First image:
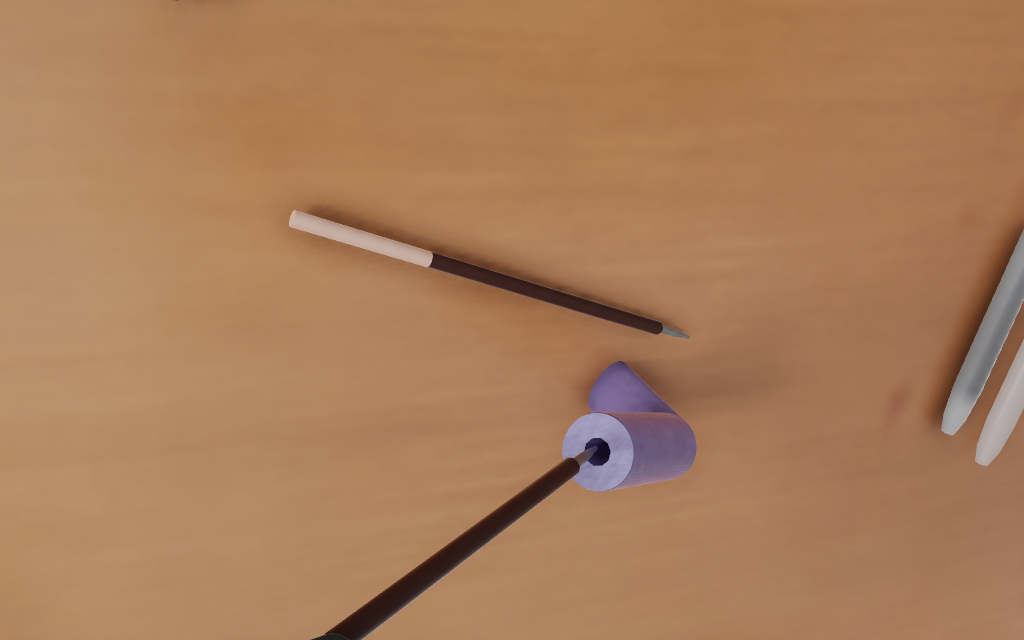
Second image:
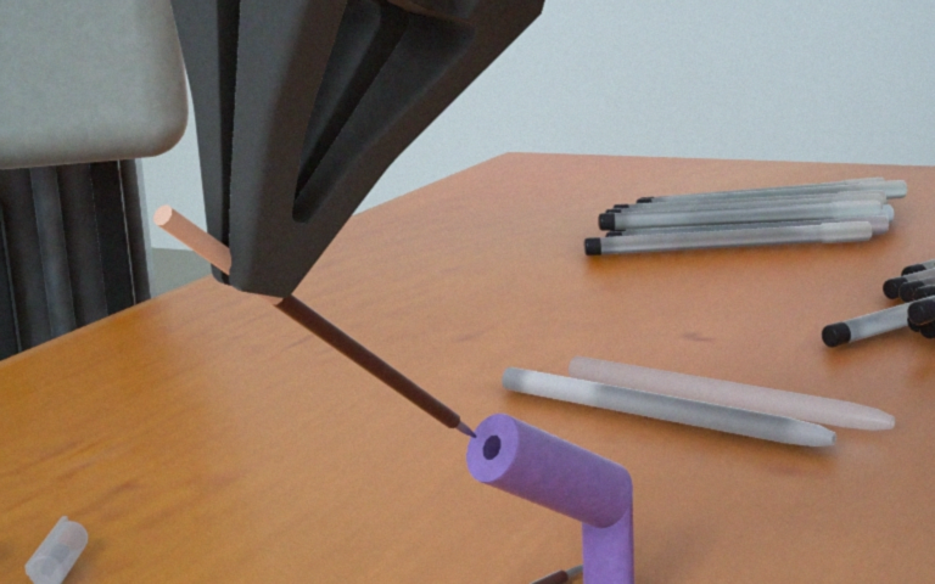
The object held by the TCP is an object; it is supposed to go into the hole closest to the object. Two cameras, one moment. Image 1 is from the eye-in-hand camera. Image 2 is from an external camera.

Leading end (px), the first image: [597, 447]
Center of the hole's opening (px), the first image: [597, 451]
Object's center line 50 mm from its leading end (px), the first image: [468, 543]
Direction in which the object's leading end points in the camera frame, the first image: [0.51, -0.22, 0.83]
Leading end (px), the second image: [476, 437]
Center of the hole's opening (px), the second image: [491, 447]
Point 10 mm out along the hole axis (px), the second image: [462, 435]
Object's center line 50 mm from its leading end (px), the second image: [369, 361]
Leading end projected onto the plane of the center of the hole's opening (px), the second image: [488, 442]
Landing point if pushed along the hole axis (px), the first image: [604, 446]
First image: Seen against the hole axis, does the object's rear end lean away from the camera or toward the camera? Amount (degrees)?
Away, 5 degrees
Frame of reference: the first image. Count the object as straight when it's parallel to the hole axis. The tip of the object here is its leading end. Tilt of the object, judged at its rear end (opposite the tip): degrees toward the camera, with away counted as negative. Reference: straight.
-5°
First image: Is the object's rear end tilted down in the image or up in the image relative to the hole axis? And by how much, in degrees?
Down, 17 degrees
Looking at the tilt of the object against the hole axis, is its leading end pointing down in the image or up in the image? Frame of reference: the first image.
Up
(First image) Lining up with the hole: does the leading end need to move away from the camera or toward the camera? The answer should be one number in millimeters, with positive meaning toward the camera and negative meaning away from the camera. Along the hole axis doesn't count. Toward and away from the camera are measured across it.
-1.9
